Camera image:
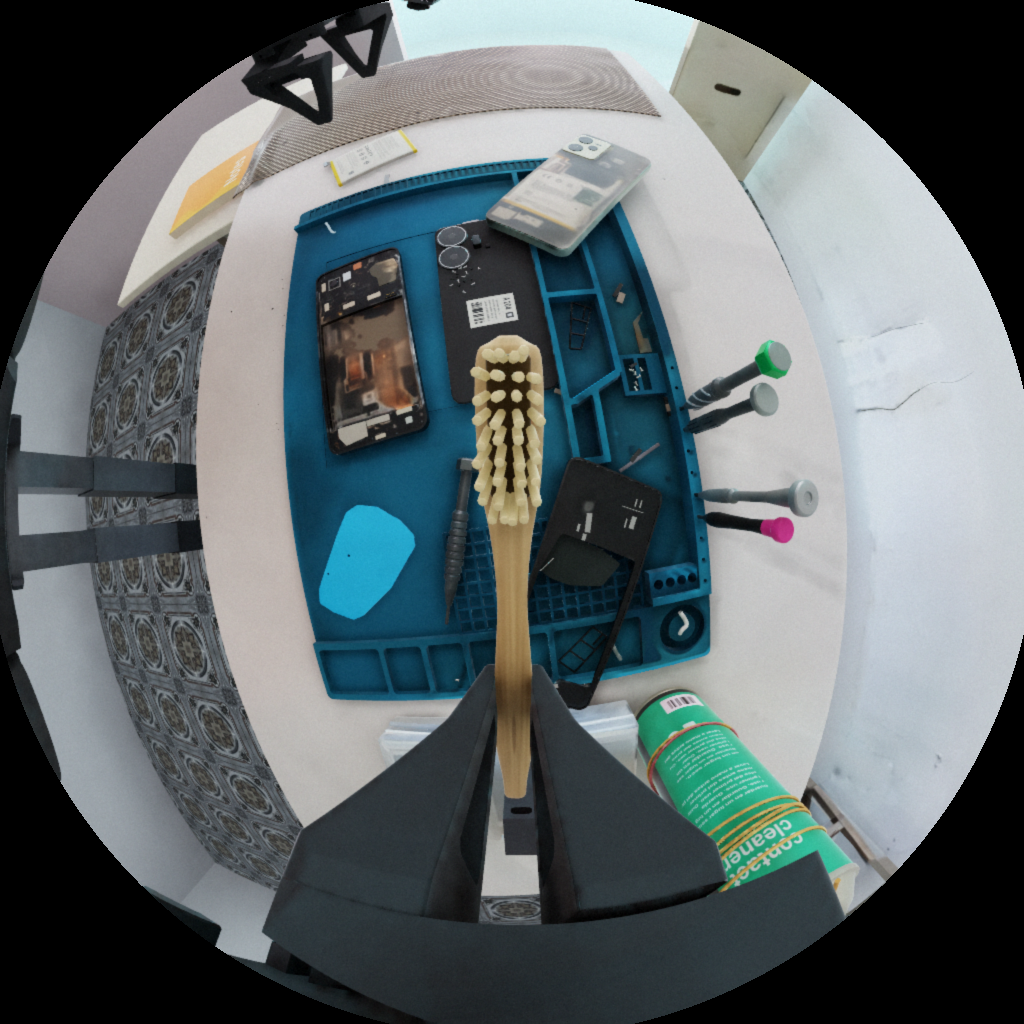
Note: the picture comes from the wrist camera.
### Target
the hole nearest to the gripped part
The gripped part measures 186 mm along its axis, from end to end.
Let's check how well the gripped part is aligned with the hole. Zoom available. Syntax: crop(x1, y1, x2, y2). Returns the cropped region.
crop(470, 710, 610, 850)
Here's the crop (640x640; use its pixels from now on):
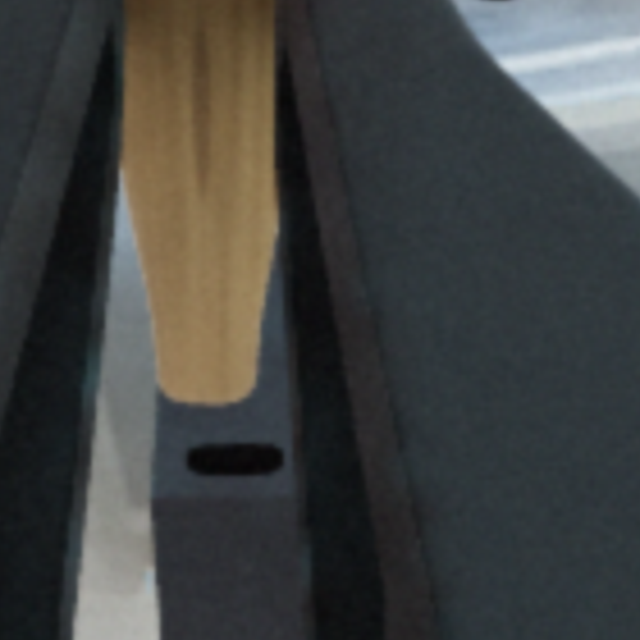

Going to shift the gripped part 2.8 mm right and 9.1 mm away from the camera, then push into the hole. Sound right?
No. Swing the gripped part's back end 25.6° away from the camera, pivoting on its leading end. Then make that move, and push it straight in.

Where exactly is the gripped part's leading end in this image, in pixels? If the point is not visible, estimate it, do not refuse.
[207, 394]

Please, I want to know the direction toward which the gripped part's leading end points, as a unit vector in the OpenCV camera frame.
[0.01, 0.89, 0.45]

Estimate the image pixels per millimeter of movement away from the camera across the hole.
5.7

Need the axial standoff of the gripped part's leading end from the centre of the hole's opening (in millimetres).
21.9

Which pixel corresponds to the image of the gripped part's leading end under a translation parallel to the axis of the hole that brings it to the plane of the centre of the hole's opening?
[211, 513]

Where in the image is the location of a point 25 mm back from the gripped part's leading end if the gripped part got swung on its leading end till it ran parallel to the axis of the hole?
[201, 232]
